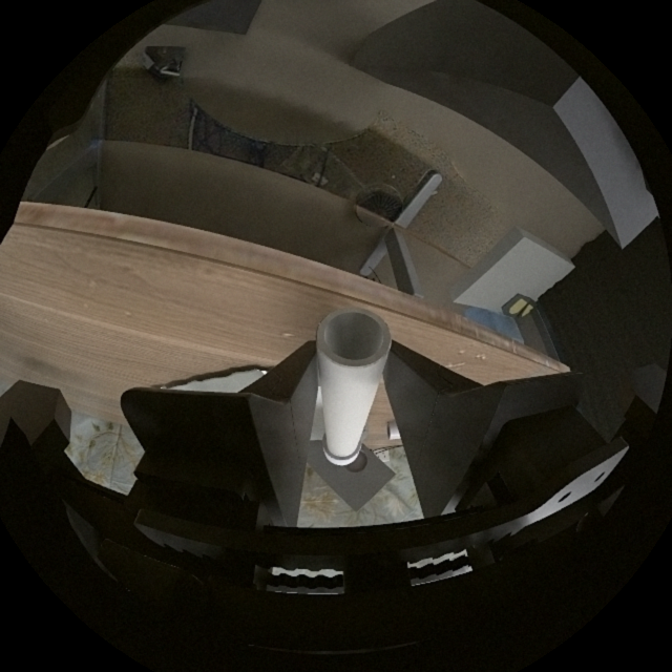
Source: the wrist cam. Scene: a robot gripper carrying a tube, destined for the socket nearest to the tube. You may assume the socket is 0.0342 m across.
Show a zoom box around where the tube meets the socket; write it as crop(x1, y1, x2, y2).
crop(280, 390, 390, 500)
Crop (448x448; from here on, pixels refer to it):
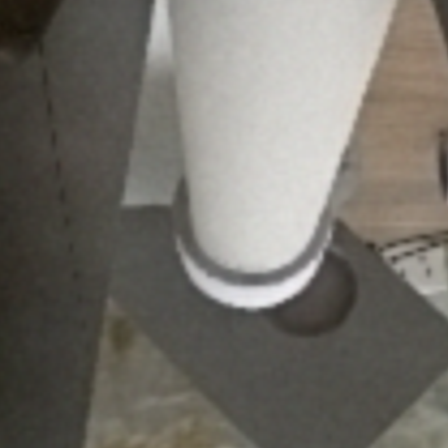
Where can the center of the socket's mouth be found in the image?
[306, 288]
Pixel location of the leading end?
[251, 239]
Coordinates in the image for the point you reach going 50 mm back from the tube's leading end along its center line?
[256, 186]
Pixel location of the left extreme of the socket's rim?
[256, 289]
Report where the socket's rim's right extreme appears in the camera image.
[357, 287]
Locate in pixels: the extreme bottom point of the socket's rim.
[307, 337]
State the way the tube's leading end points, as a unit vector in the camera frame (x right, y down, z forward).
[0.00, 0.59, 0.80]
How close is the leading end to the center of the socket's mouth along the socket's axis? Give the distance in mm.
Can't tell exactly from nearly end-on: roughly 93 to 132 mm. A side view would help.
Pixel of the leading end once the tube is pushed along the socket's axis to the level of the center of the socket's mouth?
[280, 278]
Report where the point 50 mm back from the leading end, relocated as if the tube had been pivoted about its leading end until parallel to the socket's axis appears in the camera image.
[229, 210]
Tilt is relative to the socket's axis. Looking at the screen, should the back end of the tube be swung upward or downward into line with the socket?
downward
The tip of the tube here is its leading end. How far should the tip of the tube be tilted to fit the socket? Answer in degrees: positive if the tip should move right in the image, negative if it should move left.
+5.9°
